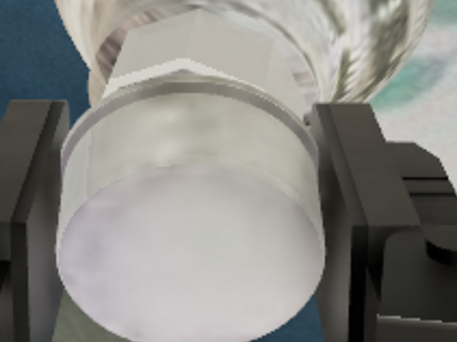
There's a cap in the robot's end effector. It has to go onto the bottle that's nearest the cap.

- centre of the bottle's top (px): x=189, y=146
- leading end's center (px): x=189, y=176
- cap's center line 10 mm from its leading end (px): x=189, y=238
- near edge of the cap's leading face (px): x=217, y=74
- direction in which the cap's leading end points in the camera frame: [0.02, -0.55, 0.84]
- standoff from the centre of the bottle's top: 3 mm
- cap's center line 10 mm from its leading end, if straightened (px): x=175, y=234
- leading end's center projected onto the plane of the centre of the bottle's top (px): x=194, y=158
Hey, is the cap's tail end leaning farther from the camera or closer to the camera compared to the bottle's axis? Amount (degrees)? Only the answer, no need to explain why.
1 degree farther
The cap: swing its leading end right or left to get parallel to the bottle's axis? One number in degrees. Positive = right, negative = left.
+10
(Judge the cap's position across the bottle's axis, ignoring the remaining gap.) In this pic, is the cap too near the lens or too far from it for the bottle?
Too far
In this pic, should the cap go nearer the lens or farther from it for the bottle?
Nearer
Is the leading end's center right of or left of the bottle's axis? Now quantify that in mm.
1 mm right
